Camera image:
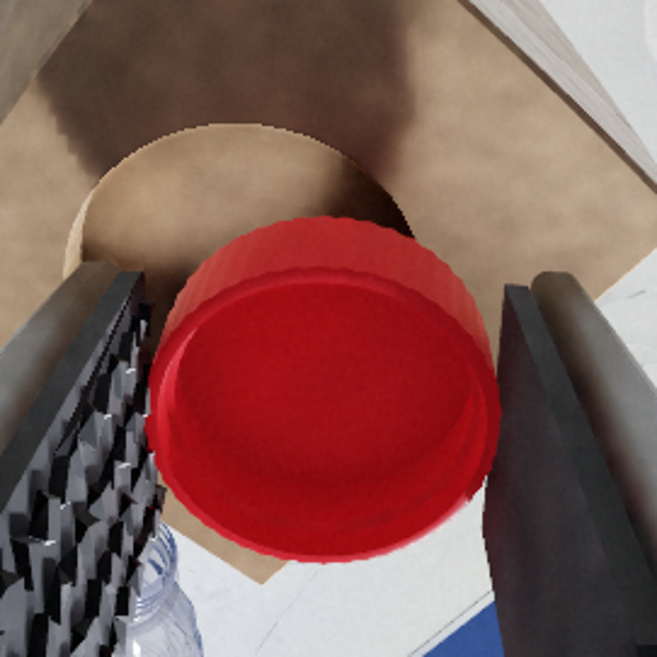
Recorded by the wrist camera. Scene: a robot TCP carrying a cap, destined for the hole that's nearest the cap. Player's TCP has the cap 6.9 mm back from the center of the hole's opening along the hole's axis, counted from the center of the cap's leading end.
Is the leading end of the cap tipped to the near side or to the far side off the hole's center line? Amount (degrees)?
far side, 0.9°
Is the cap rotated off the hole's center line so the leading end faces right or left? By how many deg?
left, 0.7°
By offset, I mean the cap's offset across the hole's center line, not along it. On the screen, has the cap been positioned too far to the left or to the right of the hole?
It has been positioned too far to the right.
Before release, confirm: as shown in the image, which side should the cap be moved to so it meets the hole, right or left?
Left
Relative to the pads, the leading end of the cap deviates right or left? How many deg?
right, 0.3°
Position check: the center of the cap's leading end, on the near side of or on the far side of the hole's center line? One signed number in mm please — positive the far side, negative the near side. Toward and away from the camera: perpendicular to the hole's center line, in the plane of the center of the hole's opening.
1
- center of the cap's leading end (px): (326, 361)
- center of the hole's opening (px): (241, 297)
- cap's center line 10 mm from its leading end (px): (321, 421)
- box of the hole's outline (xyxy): [64, 122, 425, 446]
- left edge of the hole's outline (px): (63, 269)
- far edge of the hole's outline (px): (220, 443)
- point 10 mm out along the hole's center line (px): (228, 349)
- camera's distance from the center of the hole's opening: 10.3 cm
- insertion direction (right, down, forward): [0.02, -0.62, 0.78]
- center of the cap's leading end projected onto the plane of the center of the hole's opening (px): (329, 325)
